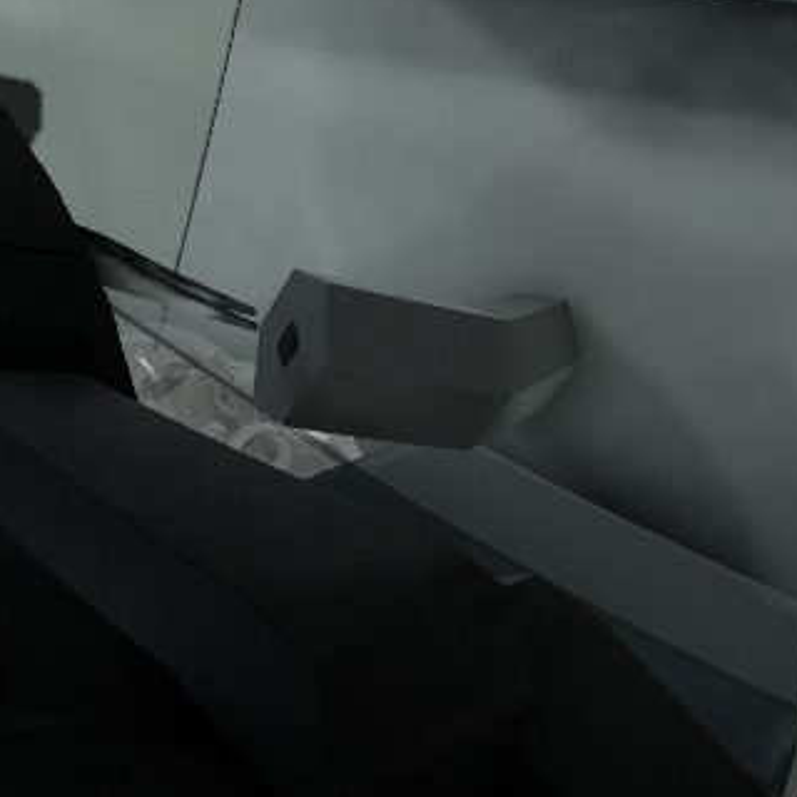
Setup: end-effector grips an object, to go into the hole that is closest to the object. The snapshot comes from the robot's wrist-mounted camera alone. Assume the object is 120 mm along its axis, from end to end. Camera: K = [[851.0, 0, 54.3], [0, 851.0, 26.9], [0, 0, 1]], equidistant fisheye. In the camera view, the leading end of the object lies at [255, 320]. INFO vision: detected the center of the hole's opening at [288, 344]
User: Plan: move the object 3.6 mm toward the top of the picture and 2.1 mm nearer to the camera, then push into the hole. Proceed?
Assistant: No. That move goes the wrong way. Swing the object's rear end 6.9 degrees toward the bottom of the picture, pivoting on its leading end. Shift the object 3.6 mm toward the bottom of the picture and 2.1 mm nearer to the camera. Then slide it straight in.
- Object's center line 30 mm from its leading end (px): [123, 270]
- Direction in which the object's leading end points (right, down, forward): [0.91, 0.40, 0.05]
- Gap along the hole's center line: 7.5 mm
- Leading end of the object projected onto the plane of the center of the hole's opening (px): [287, 326]
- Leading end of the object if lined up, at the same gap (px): [255, 337]
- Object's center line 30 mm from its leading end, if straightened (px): [117, 287]
